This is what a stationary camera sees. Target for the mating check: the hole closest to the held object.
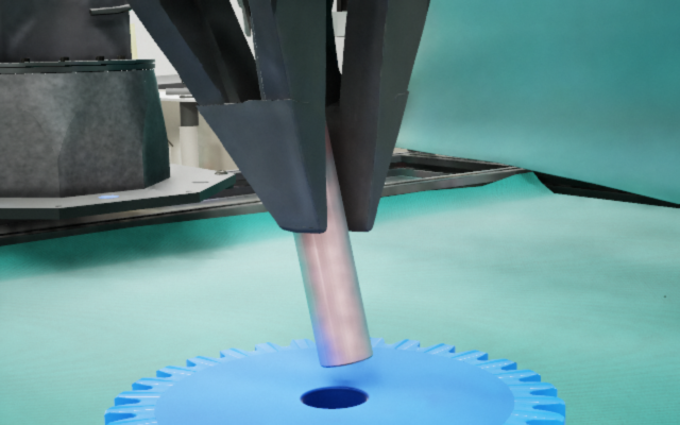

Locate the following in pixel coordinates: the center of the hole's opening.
[334, 397]
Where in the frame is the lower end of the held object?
[346, 360]
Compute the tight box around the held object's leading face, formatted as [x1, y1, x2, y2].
[320, 354, 373, 368]
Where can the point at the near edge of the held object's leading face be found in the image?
[346, 365]
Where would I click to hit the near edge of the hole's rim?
[334, 408]
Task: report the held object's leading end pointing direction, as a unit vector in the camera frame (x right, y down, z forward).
[0.20, 0.98, 0.03]
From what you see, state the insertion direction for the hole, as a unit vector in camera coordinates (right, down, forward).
[0.03, 0.99, 0.16]
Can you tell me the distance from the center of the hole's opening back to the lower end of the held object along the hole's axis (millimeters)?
5.7
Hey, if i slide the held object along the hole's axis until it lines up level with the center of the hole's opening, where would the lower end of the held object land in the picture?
[347, 385]
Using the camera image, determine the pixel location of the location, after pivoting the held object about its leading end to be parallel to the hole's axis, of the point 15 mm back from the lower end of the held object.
[345, 294]
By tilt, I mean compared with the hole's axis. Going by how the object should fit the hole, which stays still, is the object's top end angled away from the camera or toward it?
The top end is angled 8 degrees away from the camera.
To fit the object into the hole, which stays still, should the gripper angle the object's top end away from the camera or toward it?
Angle the top end 8 degrees toward the camera.
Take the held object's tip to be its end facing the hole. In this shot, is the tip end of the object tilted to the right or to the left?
It's tilted to the right.
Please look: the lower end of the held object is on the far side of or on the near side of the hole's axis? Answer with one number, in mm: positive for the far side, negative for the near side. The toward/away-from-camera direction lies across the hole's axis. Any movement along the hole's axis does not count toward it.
7.5
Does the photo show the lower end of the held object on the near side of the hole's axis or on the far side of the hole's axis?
far side
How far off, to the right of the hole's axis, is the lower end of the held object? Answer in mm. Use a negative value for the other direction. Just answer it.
2.9
